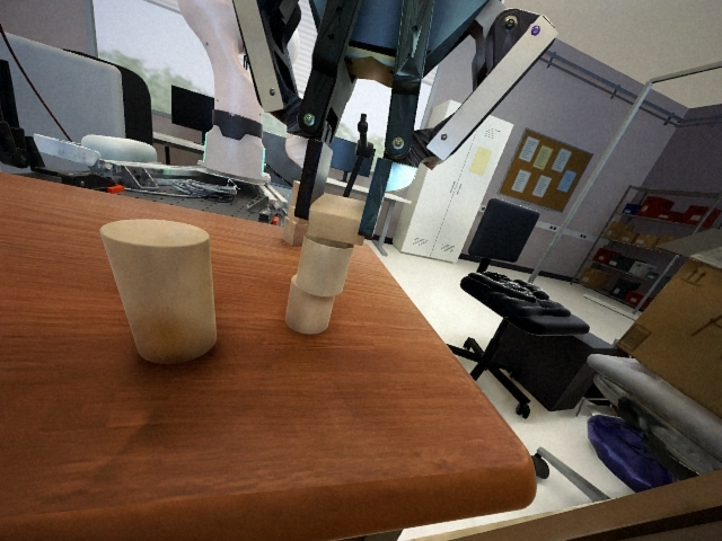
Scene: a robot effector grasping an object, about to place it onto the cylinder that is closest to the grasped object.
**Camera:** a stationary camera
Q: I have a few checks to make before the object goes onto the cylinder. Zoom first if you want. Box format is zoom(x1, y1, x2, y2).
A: zoom(270, 180, 390, 300)
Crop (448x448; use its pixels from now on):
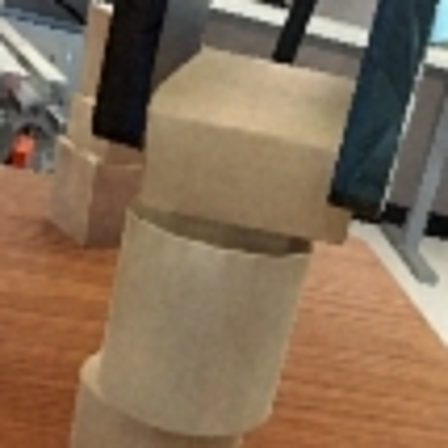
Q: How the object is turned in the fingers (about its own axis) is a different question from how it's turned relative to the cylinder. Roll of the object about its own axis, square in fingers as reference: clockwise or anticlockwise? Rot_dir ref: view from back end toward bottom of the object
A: anticlockwise
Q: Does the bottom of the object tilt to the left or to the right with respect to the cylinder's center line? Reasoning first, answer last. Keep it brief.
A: Bottom at (250, 183)
10 mm back along its center line: (260, 122)
If it were straight, that would be at (264, 118)
The difference has a component of 3.3 px to the left
At about 6.78 px/mm, that's 3.3 / 6.78 = 0.5 mm
Its back end leans asin(0.5 / 10) = 3° that way, so its bottom points to the right
Answer: right
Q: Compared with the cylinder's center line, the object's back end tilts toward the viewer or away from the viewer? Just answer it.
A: toward
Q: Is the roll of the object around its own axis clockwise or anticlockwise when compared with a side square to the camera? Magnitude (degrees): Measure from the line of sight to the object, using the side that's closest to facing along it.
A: clockwise, 1°
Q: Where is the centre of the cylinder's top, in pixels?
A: (224, 221)
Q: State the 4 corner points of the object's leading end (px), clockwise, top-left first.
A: (168, 127), (345, 163), (344, 248), (134, 208)
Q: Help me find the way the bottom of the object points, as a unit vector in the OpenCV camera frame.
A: [-0.21, 0.80, 0.56]
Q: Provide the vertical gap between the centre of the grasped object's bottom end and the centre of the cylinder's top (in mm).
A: 6.2 mm
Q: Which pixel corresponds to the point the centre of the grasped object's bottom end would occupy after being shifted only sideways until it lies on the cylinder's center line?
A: (232, 182)
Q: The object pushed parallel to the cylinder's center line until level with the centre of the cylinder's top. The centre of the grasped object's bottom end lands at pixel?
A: (241, 222)
